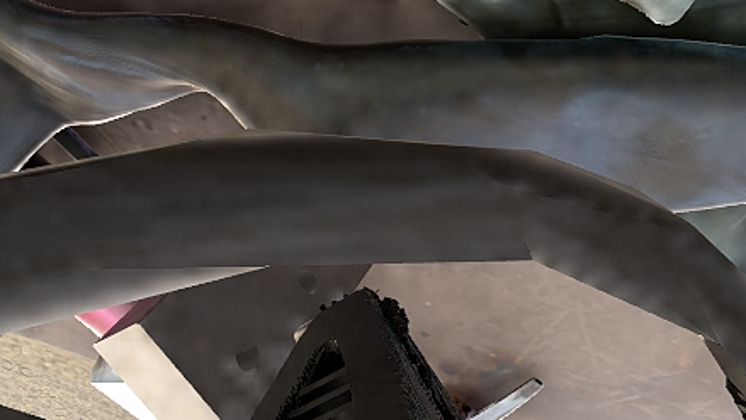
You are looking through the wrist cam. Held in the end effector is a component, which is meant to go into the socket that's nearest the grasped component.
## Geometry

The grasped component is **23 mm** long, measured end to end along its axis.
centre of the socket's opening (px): (248, 357)
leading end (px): (299, 336)

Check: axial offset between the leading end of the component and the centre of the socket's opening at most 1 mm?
no
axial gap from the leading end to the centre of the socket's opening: 20.4 mm

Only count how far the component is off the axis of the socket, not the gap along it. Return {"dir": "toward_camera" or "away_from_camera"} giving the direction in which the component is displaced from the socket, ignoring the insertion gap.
{"dir": "toward_camera"}

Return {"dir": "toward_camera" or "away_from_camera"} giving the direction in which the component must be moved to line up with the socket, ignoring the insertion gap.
{"dir": "away_from_camera"}
